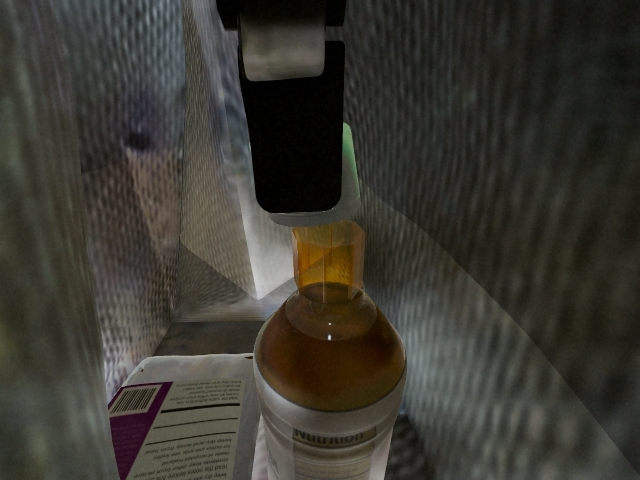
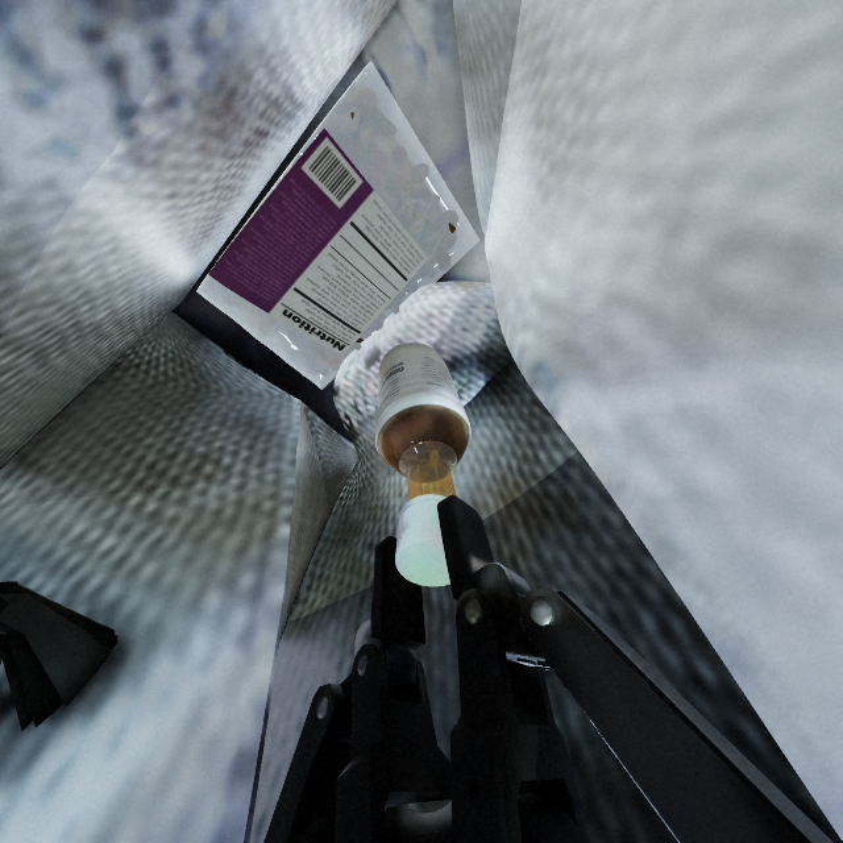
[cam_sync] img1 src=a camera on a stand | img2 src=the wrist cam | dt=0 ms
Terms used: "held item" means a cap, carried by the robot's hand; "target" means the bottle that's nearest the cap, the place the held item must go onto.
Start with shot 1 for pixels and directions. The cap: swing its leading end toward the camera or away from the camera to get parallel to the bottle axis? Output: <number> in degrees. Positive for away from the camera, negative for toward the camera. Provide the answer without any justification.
-1

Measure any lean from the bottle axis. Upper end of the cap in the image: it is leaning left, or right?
left

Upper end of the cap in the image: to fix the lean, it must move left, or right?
right

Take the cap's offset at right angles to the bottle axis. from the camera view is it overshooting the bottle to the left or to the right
to the left
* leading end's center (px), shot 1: [314, 207]
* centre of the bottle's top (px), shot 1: [327, 230]
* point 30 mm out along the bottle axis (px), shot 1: [327, 140]
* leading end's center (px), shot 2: [431, 518]
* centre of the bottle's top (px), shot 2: [434, 507]
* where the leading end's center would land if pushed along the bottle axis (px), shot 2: [429, 503]
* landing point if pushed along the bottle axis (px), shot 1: [314, 230]

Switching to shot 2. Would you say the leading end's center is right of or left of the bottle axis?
left
